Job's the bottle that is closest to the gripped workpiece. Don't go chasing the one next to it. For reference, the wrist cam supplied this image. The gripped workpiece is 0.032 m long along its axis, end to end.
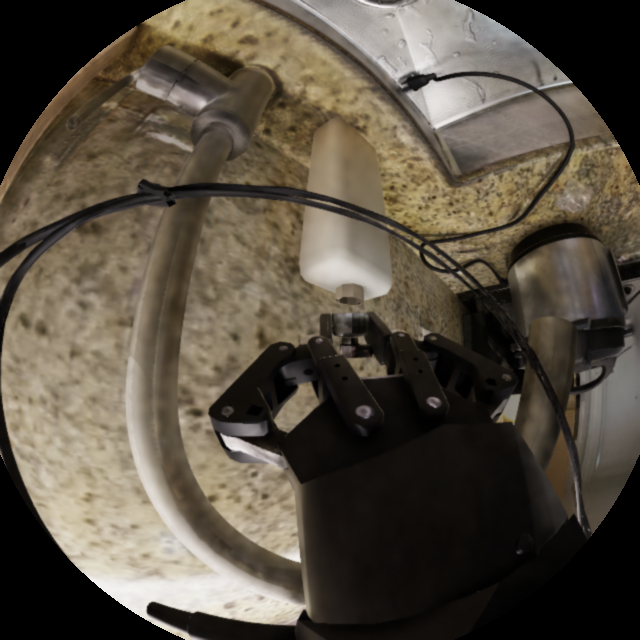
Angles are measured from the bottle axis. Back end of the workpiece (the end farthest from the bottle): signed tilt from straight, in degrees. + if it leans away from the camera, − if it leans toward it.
18°
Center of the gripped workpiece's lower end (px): (350, 312)
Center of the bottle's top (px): (349, 300)
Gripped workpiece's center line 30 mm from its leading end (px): (349, 355)
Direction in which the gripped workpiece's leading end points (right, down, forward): [0.00, -1.00, -0.06]
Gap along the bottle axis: 0.008 m
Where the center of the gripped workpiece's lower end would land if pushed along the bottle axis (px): (350, 300)
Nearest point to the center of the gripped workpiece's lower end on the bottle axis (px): (349, 312)
